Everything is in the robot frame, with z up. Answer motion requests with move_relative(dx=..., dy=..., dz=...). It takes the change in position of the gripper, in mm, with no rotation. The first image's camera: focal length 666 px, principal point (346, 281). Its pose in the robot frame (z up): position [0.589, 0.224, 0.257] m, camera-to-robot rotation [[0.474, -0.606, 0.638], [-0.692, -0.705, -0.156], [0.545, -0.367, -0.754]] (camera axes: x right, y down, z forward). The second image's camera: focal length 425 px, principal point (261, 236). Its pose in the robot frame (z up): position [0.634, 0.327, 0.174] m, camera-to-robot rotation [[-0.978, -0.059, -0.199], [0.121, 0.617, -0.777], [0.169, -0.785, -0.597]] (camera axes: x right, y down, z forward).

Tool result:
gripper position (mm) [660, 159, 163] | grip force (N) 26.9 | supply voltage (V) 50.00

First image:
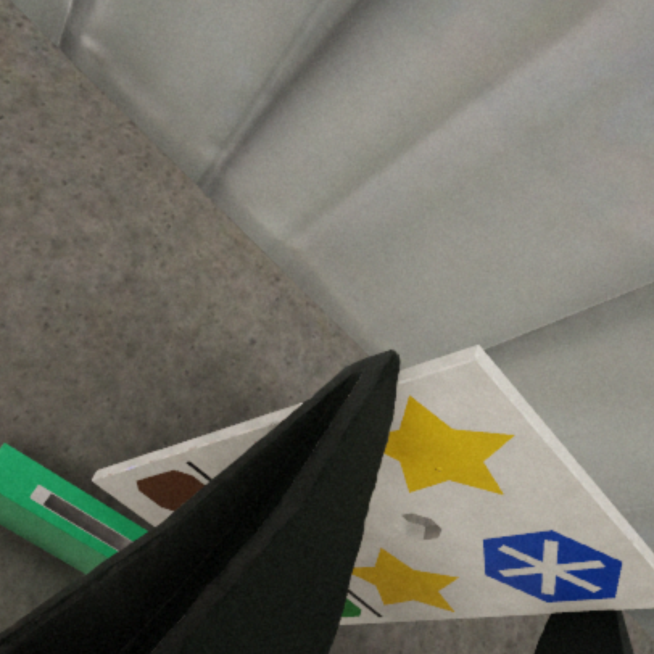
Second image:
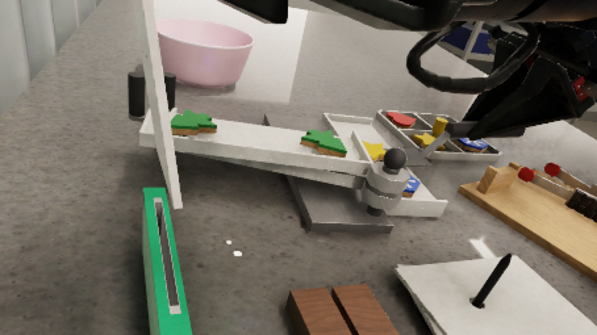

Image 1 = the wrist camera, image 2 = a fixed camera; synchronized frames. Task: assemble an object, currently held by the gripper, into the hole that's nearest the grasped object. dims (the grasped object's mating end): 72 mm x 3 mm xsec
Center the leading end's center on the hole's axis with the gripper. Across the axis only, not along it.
move_relative(dx=0, dy=0, dz=0)
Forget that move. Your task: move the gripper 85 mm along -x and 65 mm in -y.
move_relative(dx=-85, dy=-65, dz=0)
